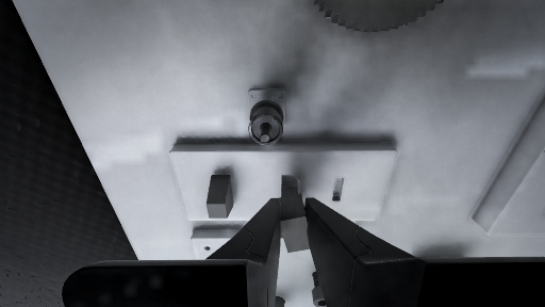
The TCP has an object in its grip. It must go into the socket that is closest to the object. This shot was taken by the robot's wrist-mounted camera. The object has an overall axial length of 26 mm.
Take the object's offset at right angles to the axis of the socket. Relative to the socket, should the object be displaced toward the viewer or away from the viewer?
Toward the viewer
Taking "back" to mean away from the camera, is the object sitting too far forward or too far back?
too far back
